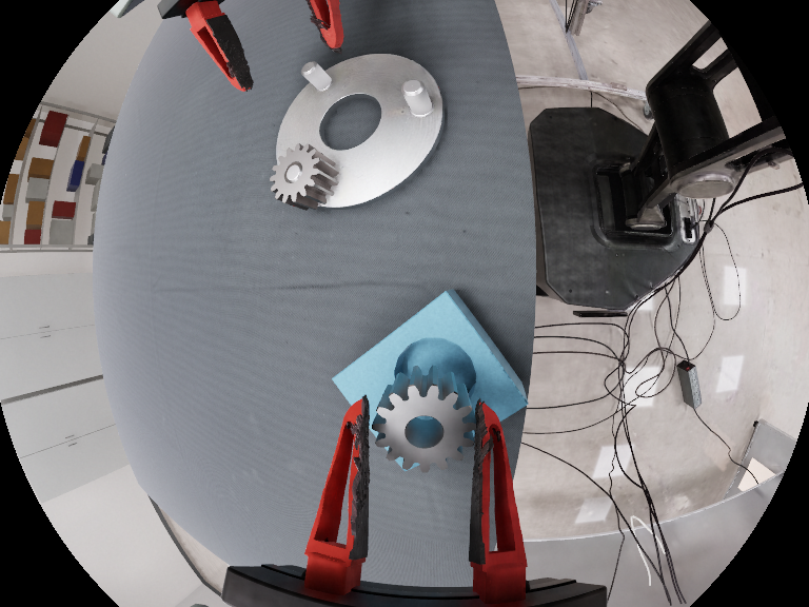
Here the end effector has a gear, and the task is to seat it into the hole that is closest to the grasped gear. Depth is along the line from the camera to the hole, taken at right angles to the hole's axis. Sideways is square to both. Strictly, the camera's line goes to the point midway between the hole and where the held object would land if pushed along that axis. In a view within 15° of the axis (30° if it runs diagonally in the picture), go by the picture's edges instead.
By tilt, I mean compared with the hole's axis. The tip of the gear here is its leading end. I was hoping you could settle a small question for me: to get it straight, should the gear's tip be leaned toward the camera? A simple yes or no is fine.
Yes
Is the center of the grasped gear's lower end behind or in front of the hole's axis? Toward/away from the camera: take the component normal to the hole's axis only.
behind
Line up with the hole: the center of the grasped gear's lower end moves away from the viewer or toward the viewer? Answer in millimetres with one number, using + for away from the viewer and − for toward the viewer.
-7.8
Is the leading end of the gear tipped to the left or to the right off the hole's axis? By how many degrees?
left, 10°
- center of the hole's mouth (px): x=434, y=378
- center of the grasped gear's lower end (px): x=426, y=406
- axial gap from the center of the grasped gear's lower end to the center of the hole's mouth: 17.5 mm
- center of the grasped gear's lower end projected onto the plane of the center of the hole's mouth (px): x=432, y=392
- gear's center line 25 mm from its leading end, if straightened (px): x=412, y=430
